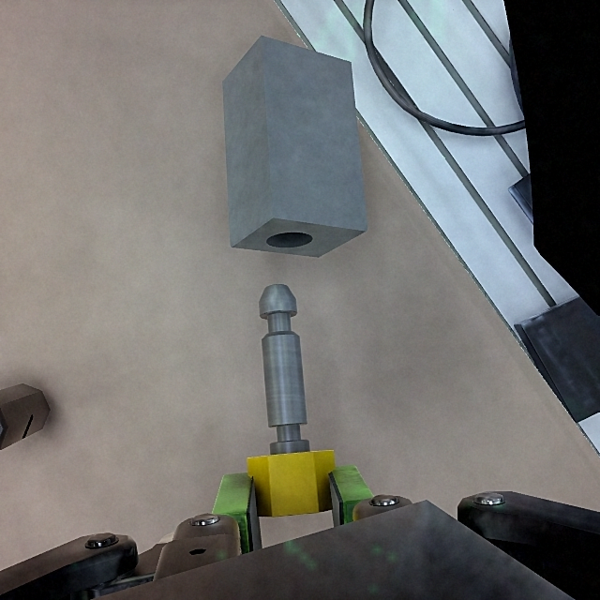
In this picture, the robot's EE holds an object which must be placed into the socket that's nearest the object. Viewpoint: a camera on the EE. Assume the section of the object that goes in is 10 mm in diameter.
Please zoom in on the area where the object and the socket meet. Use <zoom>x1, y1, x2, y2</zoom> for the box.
<zoom>190, 170, 480, 460</zoom>
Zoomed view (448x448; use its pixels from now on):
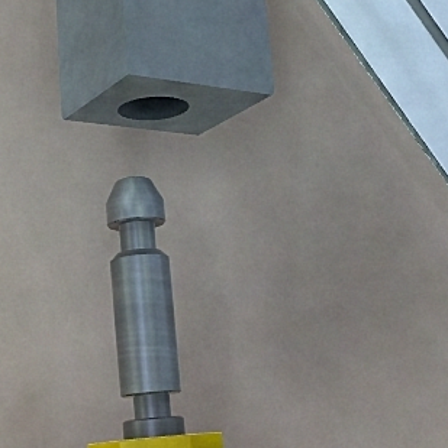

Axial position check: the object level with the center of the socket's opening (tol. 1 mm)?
no

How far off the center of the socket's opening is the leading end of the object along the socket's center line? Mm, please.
13.3 mm

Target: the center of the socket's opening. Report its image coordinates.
(153, 108)

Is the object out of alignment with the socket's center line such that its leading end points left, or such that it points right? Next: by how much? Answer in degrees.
left, 1.1 deg

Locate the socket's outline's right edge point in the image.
(189, 106)

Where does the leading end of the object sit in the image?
(132, 180)

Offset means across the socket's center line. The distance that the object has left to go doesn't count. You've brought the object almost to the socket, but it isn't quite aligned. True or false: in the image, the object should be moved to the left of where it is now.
False

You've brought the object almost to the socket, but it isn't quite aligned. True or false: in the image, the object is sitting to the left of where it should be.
True

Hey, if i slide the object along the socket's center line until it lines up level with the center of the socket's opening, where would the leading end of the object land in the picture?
(128, 106)

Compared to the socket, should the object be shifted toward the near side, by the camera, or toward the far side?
Toward the far side, 2.1 mm.

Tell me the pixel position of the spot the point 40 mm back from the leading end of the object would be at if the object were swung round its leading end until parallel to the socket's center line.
(148, 419)
